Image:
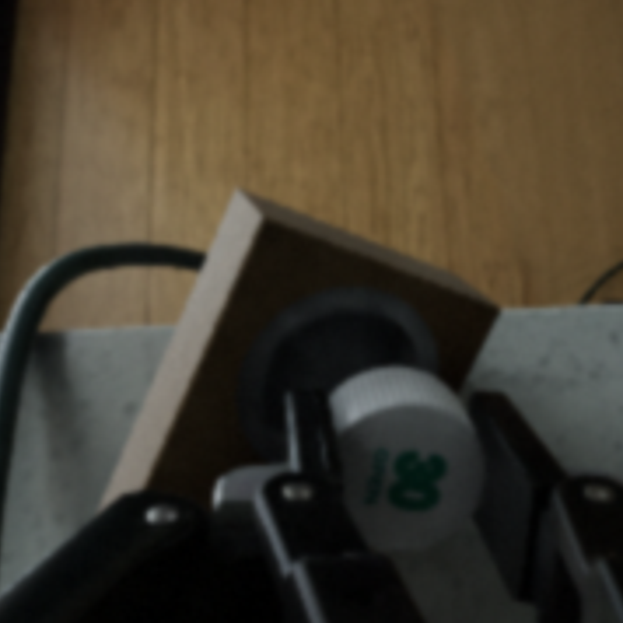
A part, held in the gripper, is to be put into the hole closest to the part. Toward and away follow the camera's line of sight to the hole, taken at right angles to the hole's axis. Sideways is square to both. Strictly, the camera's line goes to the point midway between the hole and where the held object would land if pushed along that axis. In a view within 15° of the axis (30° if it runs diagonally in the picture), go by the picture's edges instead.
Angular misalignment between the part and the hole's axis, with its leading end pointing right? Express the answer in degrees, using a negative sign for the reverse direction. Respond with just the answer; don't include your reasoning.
9
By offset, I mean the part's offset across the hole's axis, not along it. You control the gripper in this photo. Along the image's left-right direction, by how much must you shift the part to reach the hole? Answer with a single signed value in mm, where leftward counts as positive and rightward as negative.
+1.6 mm
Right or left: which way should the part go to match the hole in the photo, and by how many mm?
Left, 1.6 mm
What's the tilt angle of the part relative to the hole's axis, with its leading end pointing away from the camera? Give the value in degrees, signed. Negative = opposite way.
10
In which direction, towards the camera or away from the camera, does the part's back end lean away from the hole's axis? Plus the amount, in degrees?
Towards, 10°
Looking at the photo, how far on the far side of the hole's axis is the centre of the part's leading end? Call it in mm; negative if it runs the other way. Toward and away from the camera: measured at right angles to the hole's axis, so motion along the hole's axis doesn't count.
13.3
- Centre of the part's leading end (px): [390, 439]
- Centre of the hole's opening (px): [340, 386]
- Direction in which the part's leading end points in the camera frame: [-0.04, -0.32, 0.95]
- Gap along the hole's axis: 4.6 mm
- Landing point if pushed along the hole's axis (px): [381, 428]
